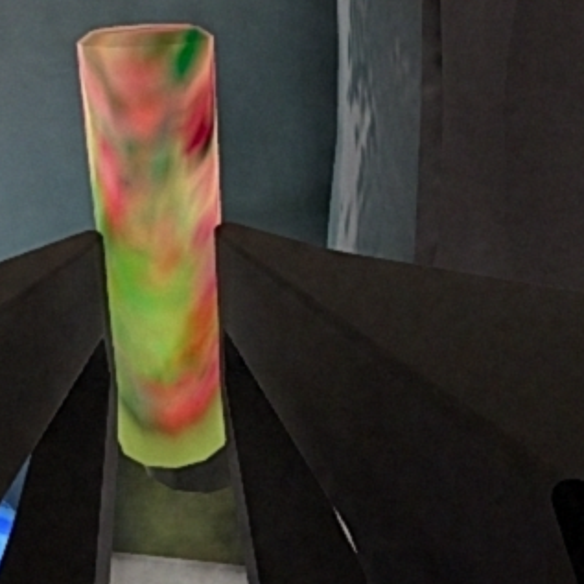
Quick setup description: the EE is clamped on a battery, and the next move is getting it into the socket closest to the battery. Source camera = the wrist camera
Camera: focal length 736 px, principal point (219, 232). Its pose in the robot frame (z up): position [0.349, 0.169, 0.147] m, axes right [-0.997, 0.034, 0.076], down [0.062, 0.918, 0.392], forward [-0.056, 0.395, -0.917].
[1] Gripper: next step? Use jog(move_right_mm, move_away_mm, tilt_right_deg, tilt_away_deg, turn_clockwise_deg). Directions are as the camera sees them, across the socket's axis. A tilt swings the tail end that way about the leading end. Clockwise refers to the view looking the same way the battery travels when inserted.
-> jog(3.6, 1.8, 0, -3, 0)
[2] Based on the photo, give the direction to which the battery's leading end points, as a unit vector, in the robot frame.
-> [0.00, 1.00, 0.05]
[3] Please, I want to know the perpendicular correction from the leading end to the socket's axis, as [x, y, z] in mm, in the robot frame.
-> [-3.6, 0.0, -1.8]
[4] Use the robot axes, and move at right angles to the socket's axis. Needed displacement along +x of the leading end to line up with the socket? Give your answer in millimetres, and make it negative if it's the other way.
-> -4
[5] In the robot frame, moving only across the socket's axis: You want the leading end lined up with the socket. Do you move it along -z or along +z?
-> -z
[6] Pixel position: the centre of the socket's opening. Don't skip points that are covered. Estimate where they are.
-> (202, 447)
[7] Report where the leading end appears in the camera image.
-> (174, 438)
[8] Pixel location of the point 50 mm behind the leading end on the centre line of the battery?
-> (144, 29)
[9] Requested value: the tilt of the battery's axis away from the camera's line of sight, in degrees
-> 54°
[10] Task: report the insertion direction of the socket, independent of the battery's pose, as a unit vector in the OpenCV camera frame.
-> [0.03, 0.92, 0.40]
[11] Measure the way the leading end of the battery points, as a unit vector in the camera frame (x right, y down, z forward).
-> [0.04, 0.94, 0.35]
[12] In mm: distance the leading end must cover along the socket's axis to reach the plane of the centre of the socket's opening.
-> 3 mm
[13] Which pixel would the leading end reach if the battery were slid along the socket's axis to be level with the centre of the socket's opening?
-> (175, 459)
